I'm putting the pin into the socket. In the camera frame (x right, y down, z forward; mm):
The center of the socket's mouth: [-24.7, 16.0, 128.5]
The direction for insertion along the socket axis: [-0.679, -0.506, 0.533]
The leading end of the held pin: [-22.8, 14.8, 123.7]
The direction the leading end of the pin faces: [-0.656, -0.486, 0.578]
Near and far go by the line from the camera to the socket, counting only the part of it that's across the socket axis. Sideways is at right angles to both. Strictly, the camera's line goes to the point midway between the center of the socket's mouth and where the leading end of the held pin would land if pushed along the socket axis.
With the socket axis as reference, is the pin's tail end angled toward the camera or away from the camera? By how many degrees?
toward, 3°
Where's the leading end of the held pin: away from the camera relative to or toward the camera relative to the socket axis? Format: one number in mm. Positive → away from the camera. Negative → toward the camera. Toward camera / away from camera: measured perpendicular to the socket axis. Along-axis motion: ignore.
-4.1
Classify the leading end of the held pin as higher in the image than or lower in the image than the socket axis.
higher
